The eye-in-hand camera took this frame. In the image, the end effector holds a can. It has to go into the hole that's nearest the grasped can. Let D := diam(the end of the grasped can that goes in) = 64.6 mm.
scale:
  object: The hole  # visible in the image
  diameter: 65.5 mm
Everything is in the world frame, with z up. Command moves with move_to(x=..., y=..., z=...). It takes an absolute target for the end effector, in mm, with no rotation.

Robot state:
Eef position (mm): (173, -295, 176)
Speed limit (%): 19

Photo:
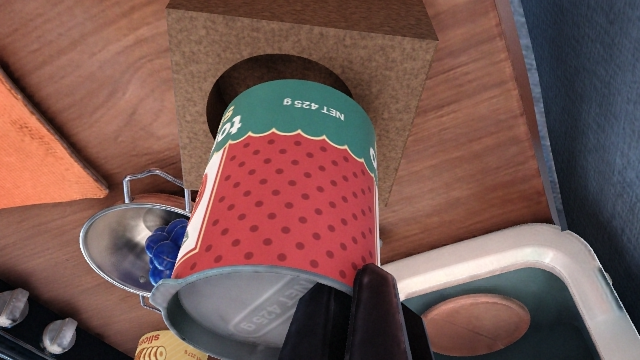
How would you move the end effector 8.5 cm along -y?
move_to(x=173, y=-380, z=176)

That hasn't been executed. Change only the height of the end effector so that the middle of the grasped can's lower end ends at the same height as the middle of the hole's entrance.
move_to(x=173, y=-295, z=163)
